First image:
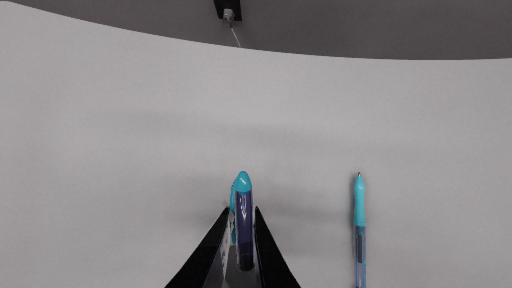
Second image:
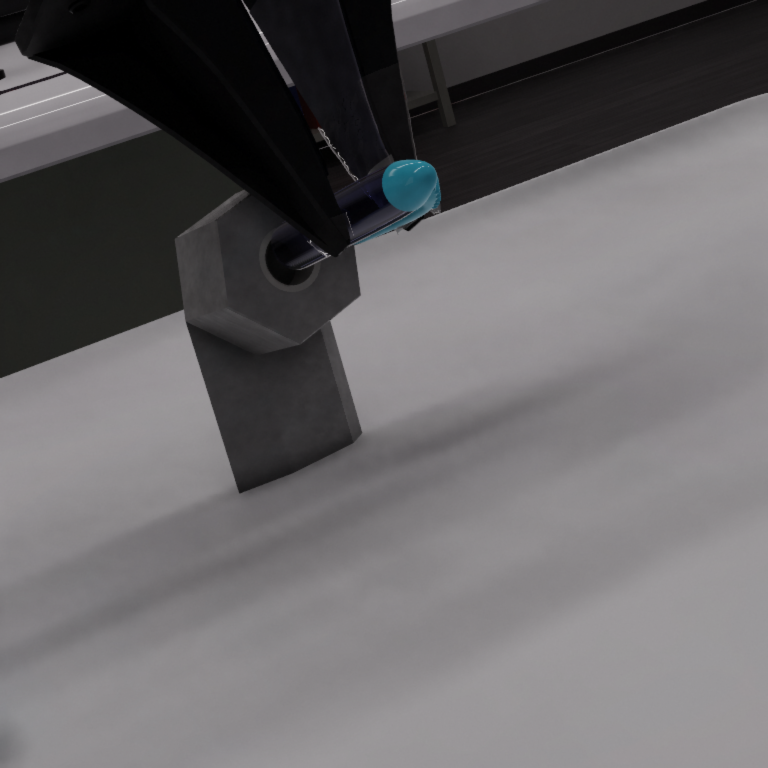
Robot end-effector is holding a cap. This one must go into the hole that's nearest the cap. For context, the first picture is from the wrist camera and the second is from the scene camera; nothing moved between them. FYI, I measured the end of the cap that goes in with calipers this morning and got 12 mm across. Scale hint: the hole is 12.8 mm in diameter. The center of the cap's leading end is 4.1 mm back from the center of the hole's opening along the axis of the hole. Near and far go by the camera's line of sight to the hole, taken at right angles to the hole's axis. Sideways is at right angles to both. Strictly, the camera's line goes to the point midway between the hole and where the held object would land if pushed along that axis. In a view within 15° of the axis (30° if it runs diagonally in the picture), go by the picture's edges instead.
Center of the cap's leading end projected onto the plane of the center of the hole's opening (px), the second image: (287, 247)
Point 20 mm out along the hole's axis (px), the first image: (246, 237)
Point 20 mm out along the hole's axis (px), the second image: (326, 245)
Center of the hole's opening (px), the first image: (246, 262)
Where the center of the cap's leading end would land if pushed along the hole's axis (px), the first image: (246, 265)
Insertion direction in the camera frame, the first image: [0.00, 0.98, 0.17]
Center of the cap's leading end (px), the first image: (245, 260)
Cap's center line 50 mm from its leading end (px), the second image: (390, 193)
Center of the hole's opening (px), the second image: (290, 258)
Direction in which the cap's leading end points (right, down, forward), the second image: [-0.45, 0.14, 0.88]
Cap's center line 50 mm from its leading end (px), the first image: (243, 196)
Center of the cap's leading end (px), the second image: (294, 245)
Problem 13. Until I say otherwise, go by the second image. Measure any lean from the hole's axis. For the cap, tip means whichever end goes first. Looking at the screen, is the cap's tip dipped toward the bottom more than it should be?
Yes
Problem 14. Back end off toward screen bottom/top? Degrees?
Toward screen top, 3°
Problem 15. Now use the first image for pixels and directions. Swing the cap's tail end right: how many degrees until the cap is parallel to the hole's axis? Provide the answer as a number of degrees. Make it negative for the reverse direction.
1
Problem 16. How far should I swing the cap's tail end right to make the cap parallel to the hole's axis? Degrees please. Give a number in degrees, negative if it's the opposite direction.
1
